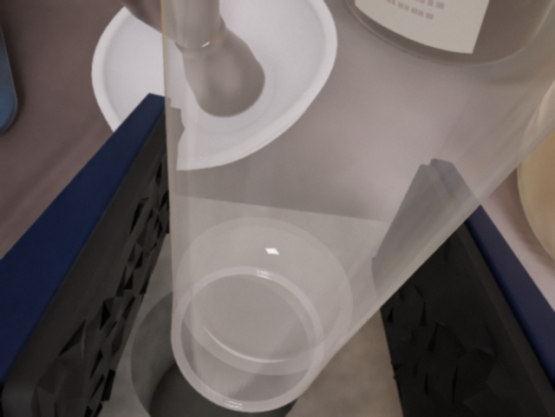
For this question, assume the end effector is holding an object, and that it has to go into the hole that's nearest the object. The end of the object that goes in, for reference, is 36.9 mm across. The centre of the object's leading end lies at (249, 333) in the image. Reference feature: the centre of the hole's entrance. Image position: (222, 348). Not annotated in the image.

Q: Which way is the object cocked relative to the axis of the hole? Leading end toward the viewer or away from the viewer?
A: Away
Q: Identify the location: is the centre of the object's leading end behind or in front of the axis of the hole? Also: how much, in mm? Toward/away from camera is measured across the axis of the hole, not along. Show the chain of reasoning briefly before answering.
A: Leading end at (249, 333), hole at (222, 348)
Gap along the axis ≈ 2.9 mm
Pushed straight in, it lands at (248, 339)
Its miss has a component of 9.9 px away from the viewer
Scale that way ≈ 4.14 px/mm
Offset = 9.9 / 4.14 = 2.4 mm
Answer: Behind, 2.4 mm
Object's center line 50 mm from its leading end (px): (310, 171)
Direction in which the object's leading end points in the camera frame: [-0.22, 0.66, 0.72]
